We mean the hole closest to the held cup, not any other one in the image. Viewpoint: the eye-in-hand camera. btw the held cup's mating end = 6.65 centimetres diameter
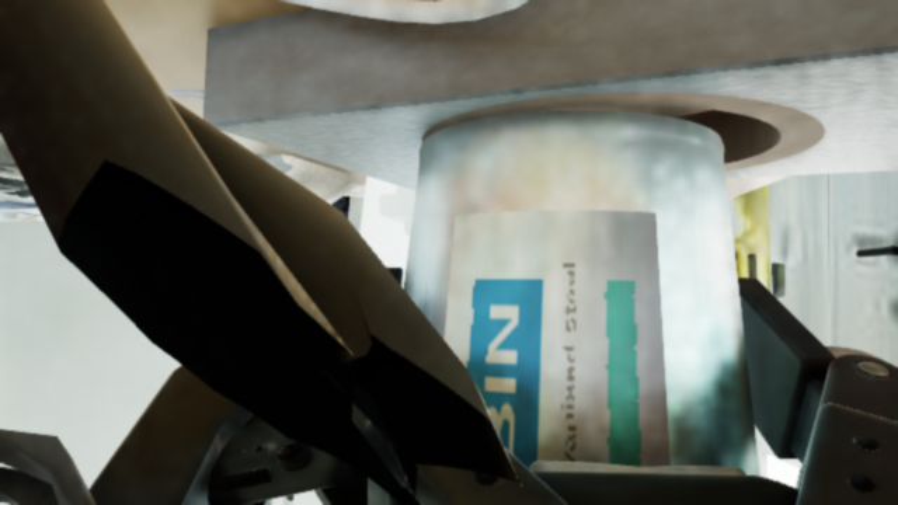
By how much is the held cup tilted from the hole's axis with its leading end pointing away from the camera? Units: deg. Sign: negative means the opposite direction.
0.6
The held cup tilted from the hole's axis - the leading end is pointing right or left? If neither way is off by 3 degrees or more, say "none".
none
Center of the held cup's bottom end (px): (566, 150)
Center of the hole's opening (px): (611, 147)
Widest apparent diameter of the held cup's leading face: 304 px
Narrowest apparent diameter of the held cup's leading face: 68 px
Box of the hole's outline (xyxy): [458, 105, 781, 174]
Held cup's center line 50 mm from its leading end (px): (564, 379)
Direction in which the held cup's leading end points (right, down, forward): [0.02, -1.00, 0.08]
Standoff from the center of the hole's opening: 0.7 mm
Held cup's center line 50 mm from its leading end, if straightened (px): (562, 379)
